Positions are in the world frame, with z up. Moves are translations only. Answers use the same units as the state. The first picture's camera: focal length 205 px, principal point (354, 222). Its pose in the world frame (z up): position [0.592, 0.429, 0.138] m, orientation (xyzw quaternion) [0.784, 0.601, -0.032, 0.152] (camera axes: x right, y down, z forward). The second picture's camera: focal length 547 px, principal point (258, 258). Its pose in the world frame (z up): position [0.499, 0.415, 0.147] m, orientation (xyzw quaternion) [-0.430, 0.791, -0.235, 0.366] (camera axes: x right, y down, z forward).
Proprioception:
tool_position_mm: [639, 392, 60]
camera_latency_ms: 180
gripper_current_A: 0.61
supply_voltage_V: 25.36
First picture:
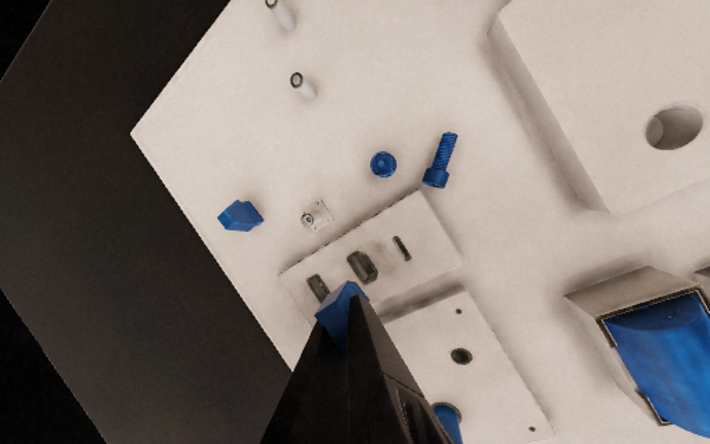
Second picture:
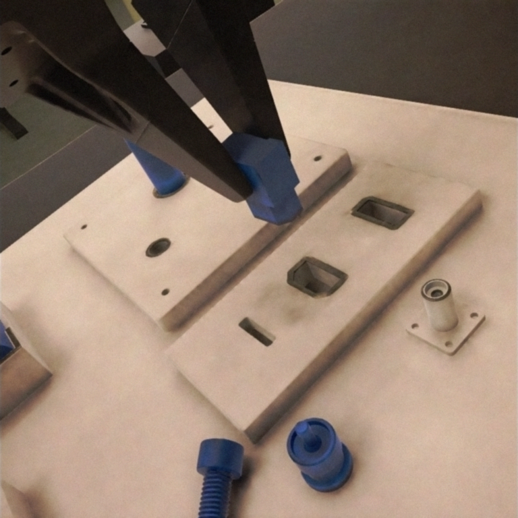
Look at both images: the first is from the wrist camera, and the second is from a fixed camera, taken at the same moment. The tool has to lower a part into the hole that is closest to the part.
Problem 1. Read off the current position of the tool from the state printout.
[639, 392, 60]

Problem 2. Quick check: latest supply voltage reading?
25.36 V

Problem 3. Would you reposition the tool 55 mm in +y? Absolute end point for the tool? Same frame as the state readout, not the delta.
[639, 447, 60]
